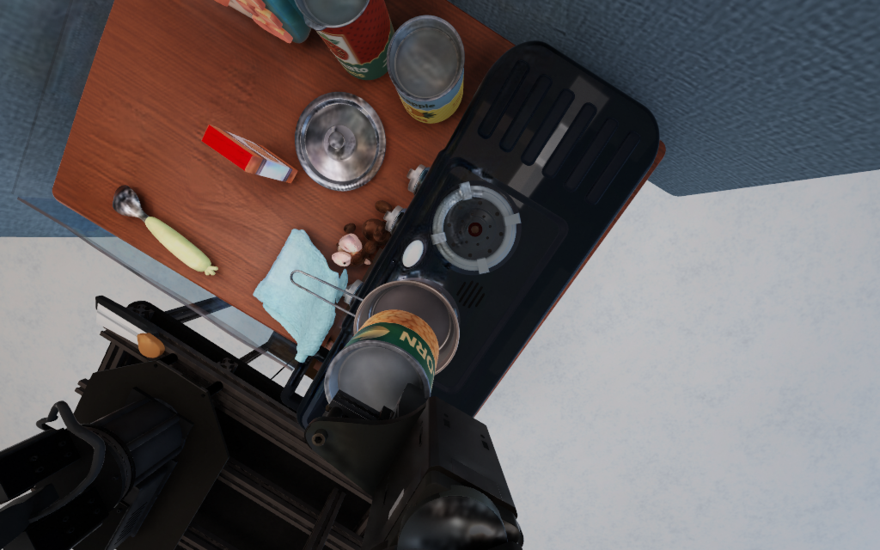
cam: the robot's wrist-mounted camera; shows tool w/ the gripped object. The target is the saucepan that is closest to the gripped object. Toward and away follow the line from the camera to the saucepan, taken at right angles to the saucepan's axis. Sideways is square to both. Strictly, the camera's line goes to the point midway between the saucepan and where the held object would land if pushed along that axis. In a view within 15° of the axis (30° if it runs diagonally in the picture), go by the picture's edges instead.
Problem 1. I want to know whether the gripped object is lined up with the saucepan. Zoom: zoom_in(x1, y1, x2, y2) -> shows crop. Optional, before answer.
zoom_in(330, 260, 490, 420)
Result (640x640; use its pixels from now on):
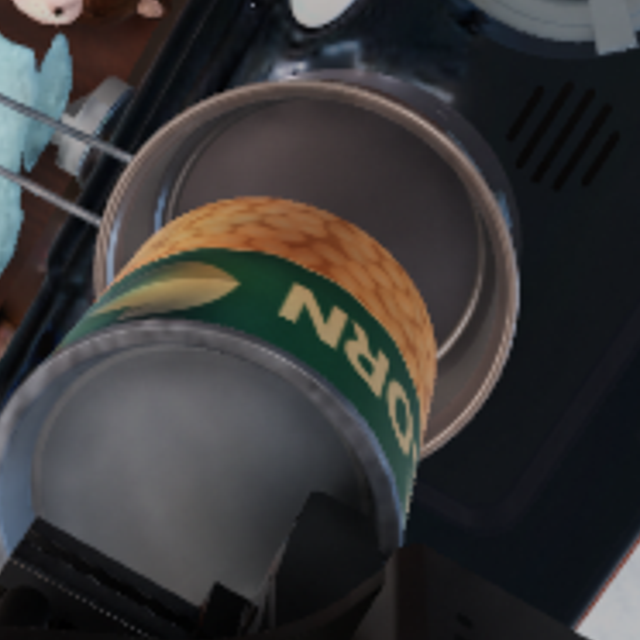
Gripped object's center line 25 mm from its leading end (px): [238, 419]
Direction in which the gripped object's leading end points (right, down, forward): [0.10, -0.24, 0.97]
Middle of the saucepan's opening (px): [303, 291]
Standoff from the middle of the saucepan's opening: 31.9 mm
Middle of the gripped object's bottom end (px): [272, 351]
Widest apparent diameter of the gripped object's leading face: 331 px
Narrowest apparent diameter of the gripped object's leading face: 290 px

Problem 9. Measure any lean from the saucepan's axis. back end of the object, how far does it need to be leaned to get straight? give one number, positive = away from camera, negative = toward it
-5°

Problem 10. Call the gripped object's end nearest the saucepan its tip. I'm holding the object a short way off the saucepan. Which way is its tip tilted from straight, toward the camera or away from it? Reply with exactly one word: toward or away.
toward
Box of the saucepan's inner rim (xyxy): [107, 97, 502, 476]
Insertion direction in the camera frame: [0.07, -0.17, 0.98]
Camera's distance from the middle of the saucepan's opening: 26.9 cm
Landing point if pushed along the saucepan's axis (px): [301, 292]

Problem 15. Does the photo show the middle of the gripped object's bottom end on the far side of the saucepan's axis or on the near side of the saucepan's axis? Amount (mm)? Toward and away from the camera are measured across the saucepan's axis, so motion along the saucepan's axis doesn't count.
Far side, 0.3 mm
